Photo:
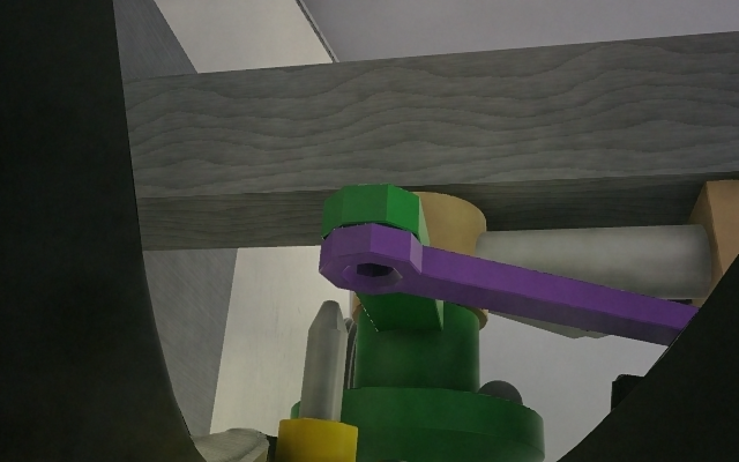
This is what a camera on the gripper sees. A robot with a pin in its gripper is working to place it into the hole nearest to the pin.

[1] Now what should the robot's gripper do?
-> Move the pin 6.9 mm right and 1.9 mm closer to the camera. Then push it straight in.
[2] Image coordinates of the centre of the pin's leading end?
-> [331, 302]
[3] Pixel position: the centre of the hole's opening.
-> [371, 275]
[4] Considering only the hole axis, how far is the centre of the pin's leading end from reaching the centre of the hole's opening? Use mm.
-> 5.0 mm
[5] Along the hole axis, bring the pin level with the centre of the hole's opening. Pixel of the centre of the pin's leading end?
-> [333, 276]
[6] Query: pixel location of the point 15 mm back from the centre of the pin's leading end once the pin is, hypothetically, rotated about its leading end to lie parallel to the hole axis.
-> [323, 383]
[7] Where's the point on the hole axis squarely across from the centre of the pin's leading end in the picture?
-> [369, 301]
